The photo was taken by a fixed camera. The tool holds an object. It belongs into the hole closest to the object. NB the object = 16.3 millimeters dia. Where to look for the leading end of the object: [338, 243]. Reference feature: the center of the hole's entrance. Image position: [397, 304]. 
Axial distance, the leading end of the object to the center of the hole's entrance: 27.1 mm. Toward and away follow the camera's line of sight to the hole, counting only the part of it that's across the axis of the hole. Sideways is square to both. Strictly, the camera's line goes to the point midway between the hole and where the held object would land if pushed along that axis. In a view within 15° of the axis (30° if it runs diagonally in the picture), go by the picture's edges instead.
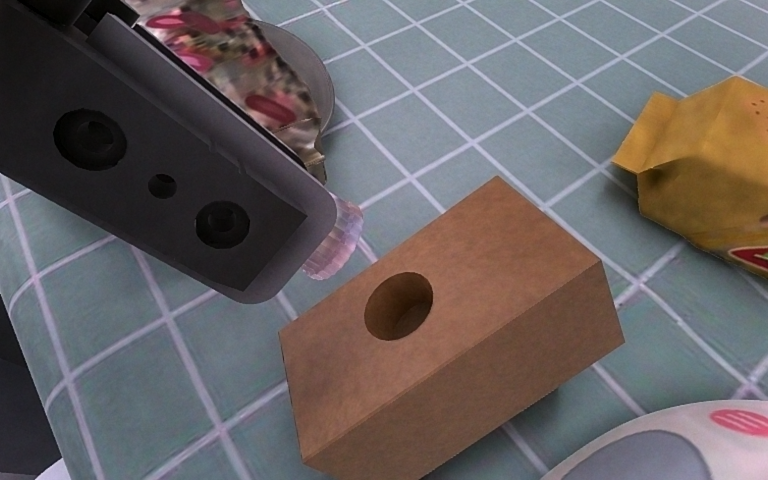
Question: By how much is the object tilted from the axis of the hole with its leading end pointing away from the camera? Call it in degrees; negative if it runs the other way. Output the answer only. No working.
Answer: -11
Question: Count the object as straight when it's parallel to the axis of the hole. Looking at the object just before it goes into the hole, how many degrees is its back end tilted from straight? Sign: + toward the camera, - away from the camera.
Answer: -11°
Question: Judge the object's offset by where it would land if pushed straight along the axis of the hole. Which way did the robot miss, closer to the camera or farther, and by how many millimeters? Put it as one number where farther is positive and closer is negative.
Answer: -2.7 mm
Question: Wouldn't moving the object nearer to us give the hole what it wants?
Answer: No
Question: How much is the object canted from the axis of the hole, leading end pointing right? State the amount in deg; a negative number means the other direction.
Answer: +15
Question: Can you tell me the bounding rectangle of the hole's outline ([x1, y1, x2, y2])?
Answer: [364, 272, 433, 340]
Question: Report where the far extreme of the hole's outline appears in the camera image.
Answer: [379, 284]
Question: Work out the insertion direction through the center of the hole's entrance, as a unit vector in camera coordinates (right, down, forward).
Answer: [0.49, 0.60, 0.63]
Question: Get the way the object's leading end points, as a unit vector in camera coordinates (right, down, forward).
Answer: [0.74, 0.47, 0.48]
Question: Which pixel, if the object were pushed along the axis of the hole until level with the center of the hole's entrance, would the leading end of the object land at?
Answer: [402, 311]
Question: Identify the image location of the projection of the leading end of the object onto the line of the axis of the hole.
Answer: [333, 236]
